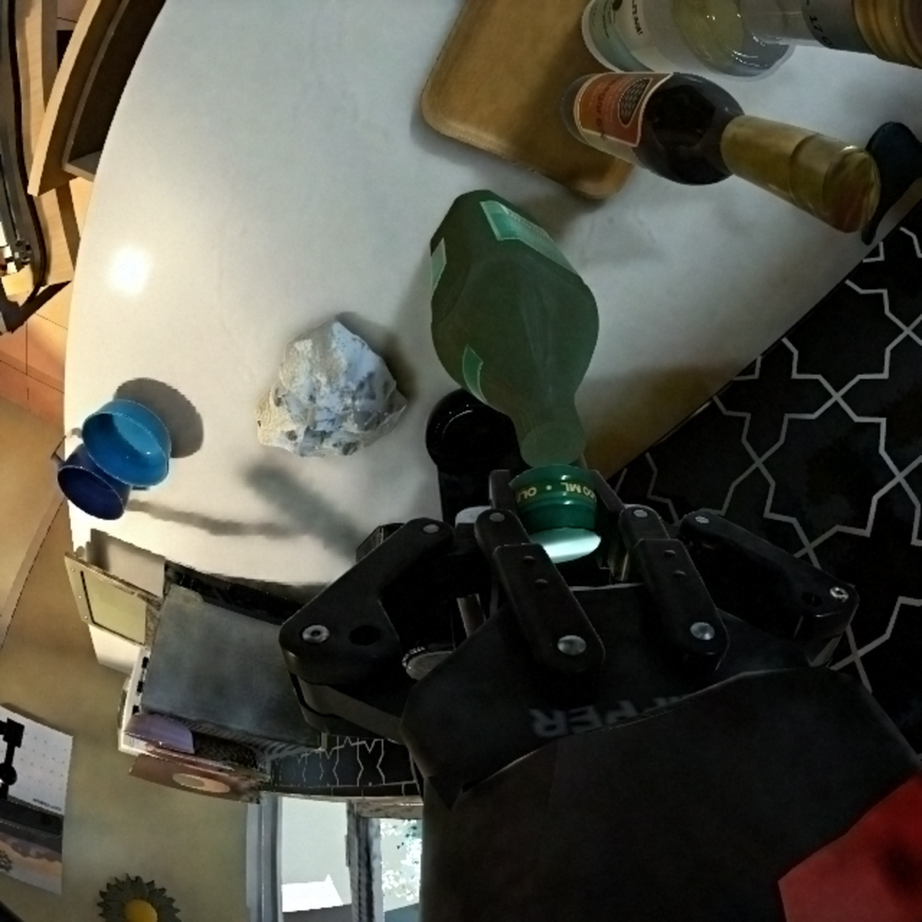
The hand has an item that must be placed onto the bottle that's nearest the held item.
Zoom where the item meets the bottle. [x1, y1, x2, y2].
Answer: [450, 390, 640, 580]
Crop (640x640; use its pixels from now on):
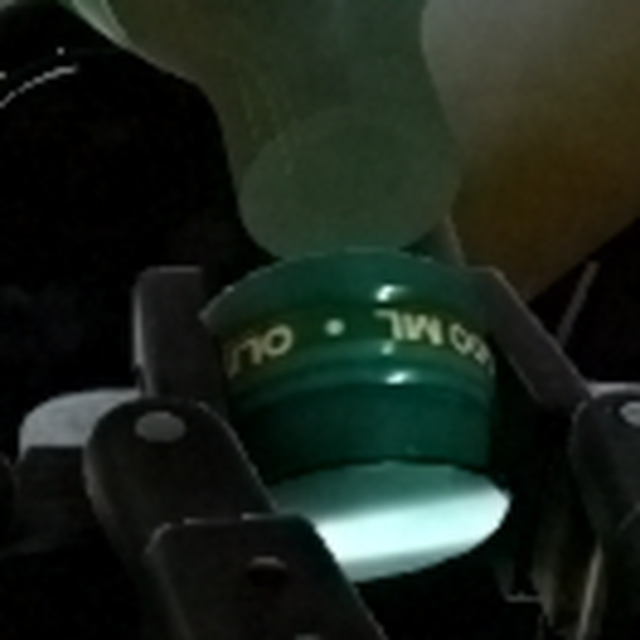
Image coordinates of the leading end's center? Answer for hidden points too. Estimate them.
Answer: (337, 325)
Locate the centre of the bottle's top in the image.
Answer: (352, 189)
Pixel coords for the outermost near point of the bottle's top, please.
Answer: (330, 107)
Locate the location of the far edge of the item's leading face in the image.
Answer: (359, 391)
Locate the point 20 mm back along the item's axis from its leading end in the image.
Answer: (358, 498)
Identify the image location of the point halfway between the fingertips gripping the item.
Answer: (312, 346)
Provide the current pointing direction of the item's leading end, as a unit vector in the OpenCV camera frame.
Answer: [0.00, -0.82, 0.57]
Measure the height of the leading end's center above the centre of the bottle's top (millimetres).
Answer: 14.9 mm
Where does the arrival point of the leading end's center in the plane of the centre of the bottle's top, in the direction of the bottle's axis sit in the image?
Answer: (311, 223)
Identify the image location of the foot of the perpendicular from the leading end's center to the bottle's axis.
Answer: (381, 290)
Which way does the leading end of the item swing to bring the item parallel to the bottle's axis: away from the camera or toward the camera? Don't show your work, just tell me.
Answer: away
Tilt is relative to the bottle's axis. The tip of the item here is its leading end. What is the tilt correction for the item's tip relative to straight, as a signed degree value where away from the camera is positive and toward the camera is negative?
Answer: +8°
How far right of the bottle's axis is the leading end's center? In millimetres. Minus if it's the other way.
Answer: -5.4
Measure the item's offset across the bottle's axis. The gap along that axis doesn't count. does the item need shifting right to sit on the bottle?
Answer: yes
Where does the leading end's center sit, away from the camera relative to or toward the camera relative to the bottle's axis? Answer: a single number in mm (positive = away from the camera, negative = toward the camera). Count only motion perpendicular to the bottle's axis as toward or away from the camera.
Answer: +3.6
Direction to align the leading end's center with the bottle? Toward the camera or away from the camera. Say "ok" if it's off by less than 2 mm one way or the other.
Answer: toward
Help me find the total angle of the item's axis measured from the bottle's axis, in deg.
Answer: 10°
